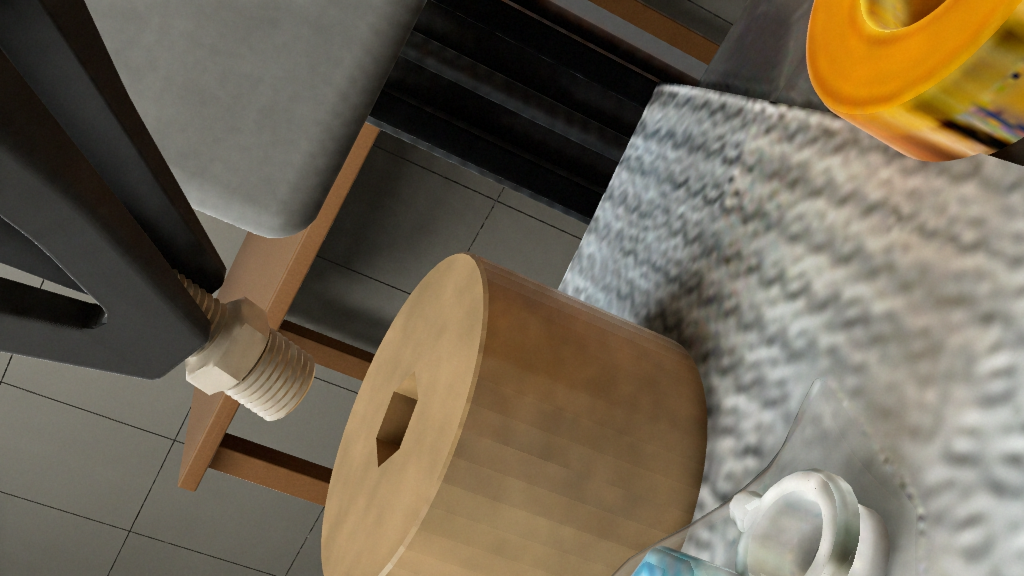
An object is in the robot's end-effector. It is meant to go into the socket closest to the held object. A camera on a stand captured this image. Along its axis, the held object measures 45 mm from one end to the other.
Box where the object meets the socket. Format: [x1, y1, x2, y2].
[90, 196, 470, 576]
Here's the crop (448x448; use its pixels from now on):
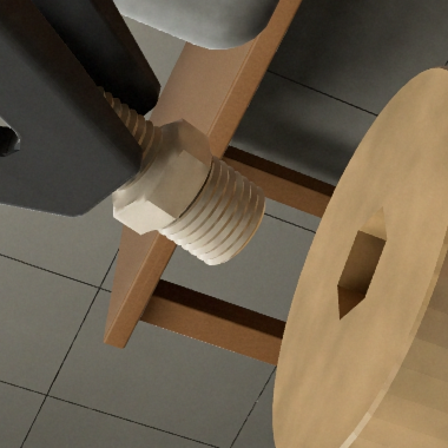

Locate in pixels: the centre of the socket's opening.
(361, 262)

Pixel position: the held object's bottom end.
(236, 227)

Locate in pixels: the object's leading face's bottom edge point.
(211, 266)

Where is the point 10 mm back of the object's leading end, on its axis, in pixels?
(183, 191)

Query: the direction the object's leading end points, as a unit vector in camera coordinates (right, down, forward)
[0.66, 0.56, 0.50]

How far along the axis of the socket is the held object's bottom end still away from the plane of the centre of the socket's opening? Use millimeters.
17.8 mm

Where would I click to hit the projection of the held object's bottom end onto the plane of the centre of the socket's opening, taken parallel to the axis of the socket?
(347, 267)

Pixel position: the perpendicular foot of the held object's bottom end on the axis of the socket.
(248, 221)

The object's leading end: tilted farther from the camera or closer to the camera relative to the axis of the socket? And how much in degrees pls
13.9° farther

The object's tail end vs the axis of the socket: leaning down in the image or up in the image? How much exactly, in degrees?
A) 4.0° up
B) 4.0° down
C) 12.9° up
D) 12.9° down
C

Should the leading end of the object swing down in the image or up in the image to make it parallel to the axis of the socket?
Up

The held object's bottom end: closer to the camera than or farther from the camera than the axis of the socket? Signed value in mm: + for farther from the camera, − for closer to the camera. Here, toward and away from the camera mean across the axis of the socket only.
6.1

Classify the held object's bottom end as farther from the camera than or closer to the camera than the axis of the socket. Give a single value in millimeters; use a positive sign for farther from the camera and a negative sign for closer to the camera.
6.1

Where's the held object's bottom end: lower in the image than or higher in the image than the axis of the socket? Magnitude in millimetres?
1.4 mm lower

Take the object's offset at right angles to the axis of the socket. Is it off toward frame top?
No

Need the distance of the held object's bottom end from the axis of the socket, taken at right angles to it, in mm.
6.2

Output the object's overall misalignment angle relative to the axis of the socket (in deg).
18.9
